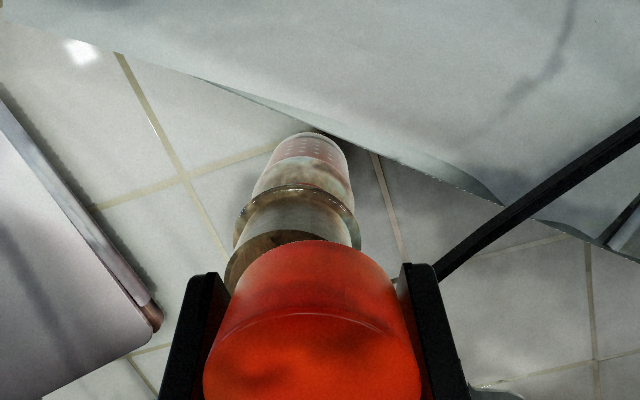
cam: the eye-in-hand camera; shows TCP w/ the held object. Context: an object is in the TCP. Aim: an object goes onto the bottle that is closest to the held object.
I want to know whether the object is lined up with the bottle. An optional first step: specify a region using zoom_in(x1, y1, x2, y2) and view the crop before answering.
zoom_in(120, 90, 430, 400)
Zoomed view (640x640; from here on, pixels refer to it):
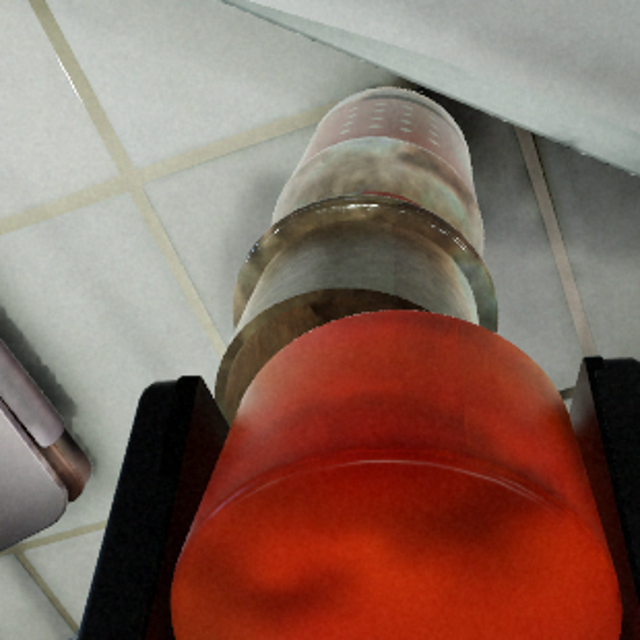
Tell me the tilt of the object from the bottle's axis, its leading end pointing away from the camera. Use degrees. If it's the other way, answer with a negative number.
0
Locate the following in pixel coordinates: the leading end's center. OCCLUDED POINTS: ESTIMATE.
[403, 457]
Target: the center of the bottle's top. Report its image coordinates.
[351, 409]
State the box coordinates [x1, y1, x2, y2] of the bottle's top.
[214, 286, 490, 515]
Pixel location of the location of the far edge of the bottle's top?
[343, 514]
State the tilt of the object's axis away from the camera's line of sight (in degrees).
40 deg
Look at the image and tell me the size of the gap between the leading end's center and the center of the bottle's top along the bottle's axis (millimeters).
9 mm
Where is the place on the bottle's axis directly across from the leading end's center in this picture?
[344, 454]
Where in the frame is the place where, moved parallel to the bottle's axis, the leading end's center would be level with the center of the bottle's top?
[405, 412]
